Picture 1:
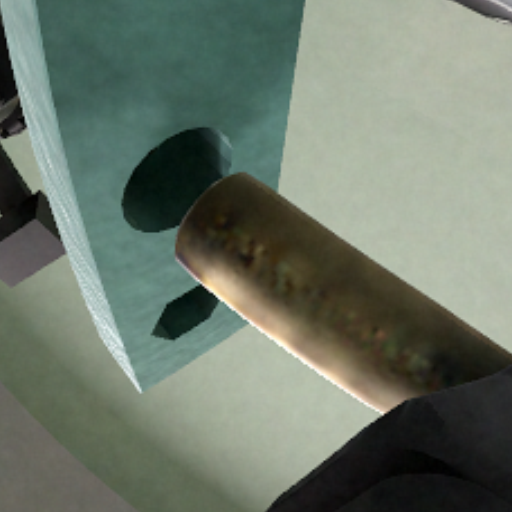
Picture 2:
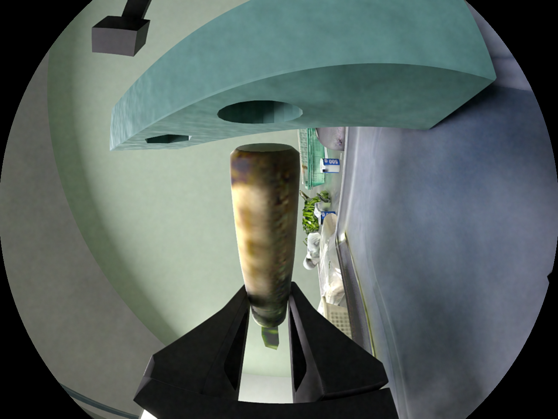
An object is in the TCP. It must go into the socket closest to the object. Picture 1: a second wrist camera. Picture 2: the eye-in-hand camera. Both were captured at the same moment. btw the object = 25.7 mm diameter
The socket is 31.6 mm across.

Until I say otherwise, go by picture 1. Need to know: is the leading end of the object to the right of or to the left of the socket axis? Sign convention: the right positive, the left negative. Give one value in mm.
-0.1
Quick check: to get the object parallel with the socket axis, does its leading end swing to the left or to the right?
right
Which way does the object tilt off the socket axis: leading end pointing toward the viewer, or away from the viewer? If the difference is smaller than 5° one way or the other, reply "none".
toward
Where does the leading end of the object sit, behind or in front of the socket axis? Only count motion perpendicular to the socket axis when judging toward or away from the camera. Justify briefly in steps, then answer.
Picture 1: leading end at [206, 212], socket at [179, 182]
Picture 2: leading end at [264, 146], socket at [259, 114]
Let g be the gap along the axis, d the offset away from picture 1's camera, and s the offset to the right in picture 1
s ≈ -0.1 mm
In picture 1 it looks 8.7 mm out along the axis: 0.81 g + 0.58 d = 8.7
In picture 2 it looks 1.6 mm across the axis (right is positive): -0.53 d + 0.85 s = 1.6
Solving: g = 13.0 mm, d = -3.2 mm
Final answer: in front
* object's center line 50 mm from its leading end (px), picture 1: [396, 349]
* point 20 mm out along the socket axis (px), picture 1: [231, 237]
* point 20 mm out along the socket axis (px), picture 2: [260, 166]
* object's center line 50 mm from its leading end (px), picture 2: [267, 256]
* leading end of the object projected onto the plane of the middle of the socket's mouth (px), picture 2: [264, 112]
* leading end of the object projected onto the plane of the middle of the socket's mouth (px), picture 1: [174, 177]
